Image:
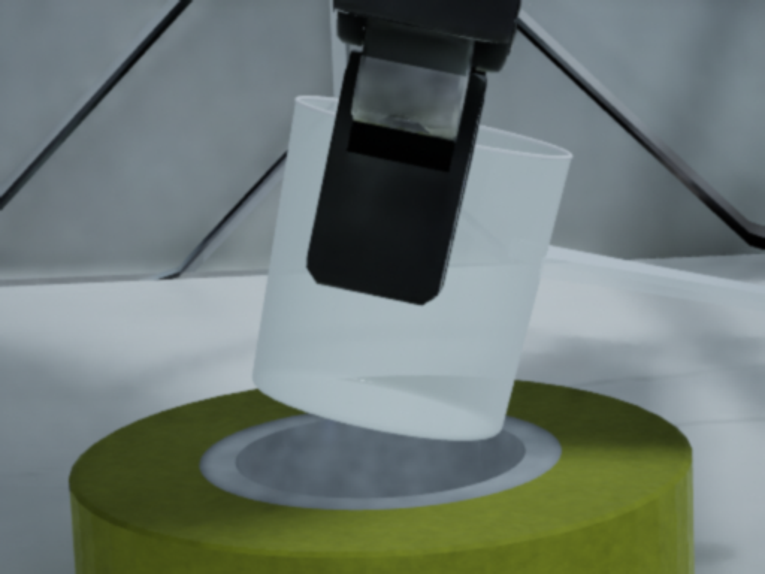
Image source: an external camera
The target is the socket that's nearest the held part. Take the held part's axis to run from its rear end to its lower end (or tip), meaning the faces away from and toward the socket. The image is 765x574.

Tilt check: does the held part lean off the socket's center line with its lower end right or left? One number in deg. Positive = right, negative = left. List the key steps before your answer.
Lower end at (375, 407)
10 mm back along its center line: (387, 350)
If it were straight, that would be at (373, 350)
The difference has a component of 14.4 px right
At about 5.96 px/mm, that's 14.4 / 5.96 = 2.4 mm
Its rear end leans asin(2.4 / 10) = 14° that way, so its lower end points left
=> -14
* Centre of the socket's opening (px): (380, 454)
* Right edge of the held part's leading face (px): (500, 432)
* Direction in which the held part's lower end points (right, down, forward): [-0.20, 0.97, 0.13]
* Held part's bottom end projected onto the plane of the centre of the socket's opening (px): (377, 452)
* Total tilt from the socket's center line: 15 degrees
